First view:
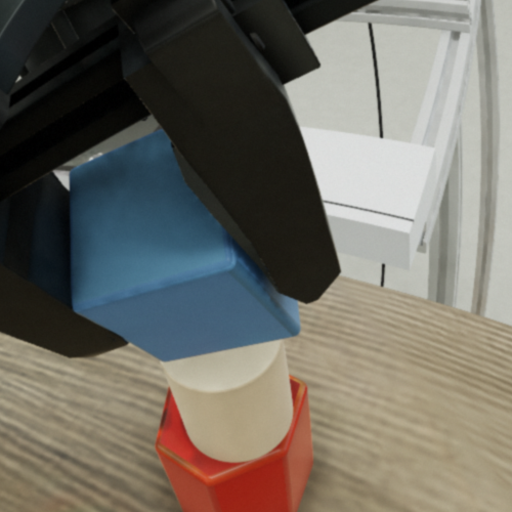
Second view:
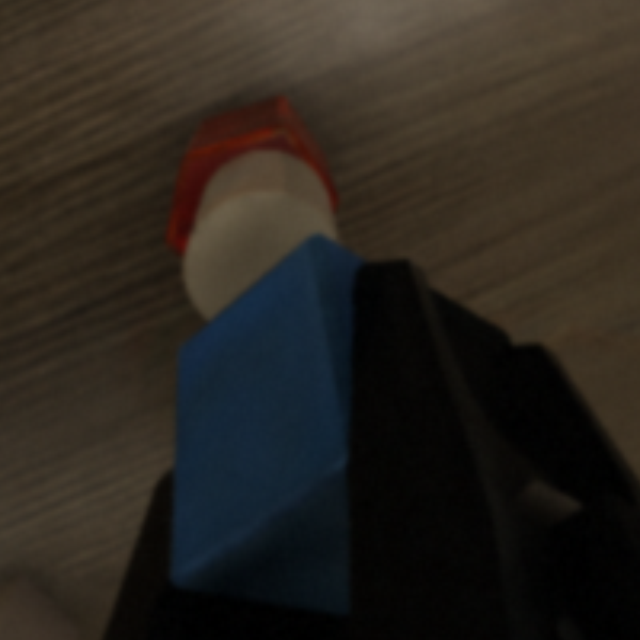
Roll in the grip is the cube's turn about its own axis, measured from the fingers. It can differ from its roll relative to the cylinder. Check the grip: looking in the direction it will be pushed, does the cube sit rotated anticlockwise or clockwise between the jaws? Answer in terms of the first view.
It sits rotated clockwise between the jaws.
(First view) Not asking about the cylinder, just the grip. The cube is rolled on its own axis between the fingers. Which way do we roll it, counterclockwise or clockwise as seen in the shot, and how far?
Counterclockwise, 6°
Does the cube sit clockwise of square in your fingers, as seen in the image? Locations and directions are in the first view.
Yes
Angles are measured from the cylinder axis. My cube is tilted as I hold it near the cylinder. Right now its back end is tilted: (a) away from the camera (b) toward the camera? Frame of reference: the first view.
b
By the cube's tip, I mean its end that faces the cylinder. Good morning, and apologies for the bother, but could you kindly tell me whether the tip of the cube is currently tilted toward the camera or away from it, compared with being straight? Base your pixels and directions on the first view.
Away
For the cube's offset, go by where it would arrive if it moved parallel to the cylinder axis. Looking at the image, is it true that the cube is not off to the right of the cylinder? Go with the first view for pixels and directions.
No
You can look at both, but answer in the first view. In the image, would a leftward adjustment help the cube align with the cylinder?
Yes
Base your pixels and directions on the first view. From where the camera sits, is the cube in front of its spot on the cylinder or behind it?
in front
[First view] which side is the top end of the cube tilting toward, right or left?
left
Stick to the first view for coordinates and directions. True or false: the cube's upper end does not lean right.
true
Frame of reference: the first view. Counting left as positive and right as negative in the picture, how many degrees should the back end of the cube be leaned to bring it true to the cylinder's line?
-19°
